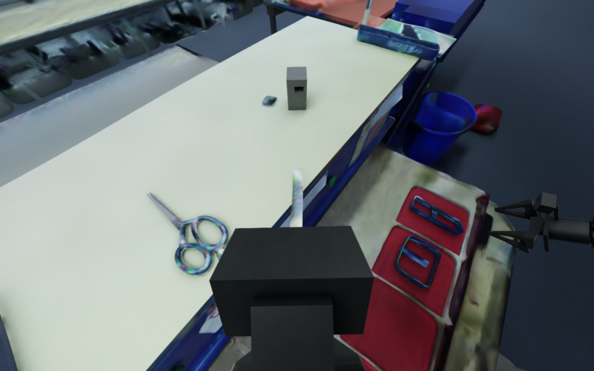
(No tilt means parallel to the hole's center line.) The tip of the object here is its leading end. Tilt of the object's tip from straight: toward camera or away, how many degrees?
Away, 14°
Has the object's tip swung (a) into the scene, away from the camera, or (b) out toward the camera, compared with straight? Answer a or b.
a
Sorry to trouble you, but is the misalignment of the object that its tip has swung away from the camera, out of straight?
Yes
